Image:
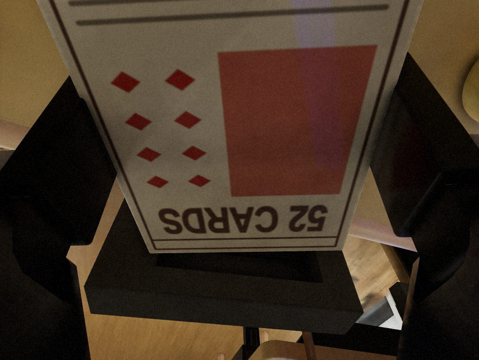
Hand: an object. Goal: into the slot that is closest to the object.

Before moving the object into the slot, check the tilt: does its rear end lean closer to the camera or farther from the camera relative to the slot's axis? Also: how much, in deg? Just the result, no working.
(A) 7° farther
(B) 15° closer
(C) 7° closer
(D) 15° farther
C
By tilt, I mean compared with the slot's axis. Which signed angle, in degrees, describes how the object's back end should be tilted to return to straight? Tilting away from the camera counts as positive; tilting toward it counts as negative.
+7°
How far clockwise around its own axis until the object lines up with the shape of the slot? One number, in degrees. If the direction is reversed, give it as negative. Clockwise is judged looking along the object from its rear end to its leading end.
-1
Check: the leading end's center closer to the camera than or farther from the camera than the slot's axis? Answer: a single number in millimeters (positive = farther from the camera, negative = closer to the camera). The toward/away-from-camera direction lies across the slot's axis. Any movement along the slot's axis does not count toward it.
-2.7
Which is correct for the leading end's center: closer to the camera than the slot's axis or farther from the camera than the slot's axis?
closer
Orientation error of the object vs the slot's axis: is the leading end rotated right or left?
right
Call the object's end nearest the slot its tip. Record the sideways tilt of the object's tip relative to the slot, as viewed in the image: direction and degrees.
Right, 12°
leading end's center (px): (244, 231)
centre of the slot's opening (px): (239, 254)
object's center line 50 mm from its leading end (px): (237, 102)
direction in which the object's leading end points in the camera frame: [0.05, 0.74, 0.67]
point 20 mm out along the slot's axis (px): (250, 219)
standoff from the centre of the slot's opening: 16.2 mm
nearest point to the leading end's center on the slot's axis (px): (248, 226)
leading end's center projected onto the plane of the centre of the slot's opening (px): (236, 258)
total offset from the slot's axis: 2.8 mm
